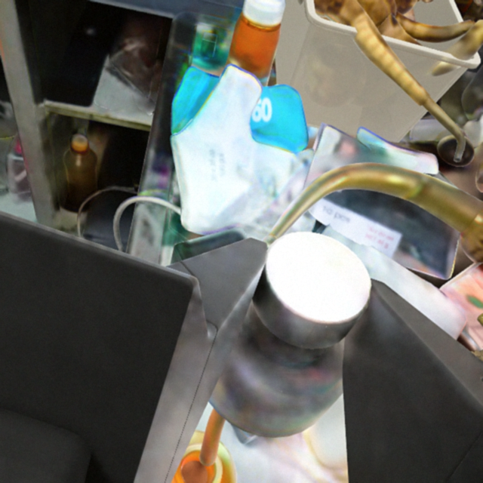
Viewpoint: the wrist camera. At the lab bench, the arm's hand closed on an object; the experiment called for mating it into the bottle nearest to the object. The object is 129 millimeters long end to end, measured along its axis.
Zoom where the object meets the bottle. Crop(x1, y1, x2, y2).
crop(130, 383, 230, 483)
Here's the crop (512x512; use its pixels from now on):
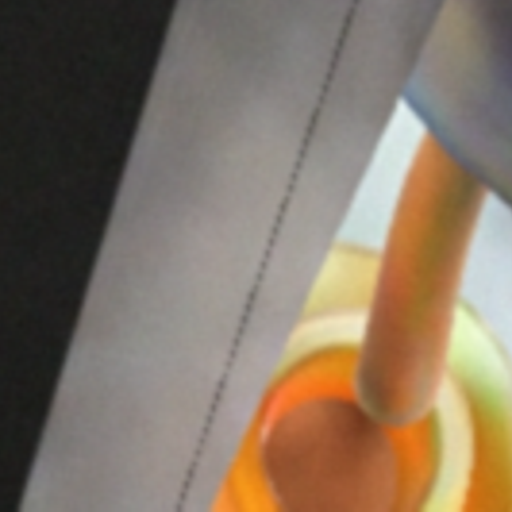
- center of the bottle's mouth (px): [351, 440]
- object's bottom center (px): [394, 383]
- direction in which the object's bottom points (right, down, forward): [-0.22, 0.63, 0.75]
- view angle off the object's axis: 18 degrees
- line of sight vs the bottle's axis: 13 degrees
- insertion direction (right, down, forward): [-0.21, 0.57, 0.79]
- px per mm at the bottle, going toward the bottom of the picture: 13.4
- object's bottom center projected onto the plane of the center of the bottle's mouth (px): [372, 414]
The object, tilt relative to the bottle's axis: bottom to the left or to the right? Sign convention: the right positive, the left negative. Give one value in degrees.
-1
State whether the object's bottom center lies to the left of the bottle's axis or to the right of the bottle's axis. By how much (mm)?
right, 1.7 mm
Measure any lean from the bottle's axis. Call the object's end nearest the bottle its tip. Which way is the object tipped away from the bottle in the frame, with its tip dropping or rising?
dropping
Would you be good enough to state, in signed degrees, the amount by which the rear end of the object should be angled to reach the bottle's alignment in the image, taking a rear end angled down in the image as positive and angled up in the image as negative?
+4°
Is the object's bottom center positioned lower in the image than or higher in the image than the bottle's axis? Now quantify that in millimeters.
higher, 2.0 mm
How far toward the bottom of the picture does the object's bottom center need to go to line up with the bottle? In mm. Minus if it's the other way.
+2.0
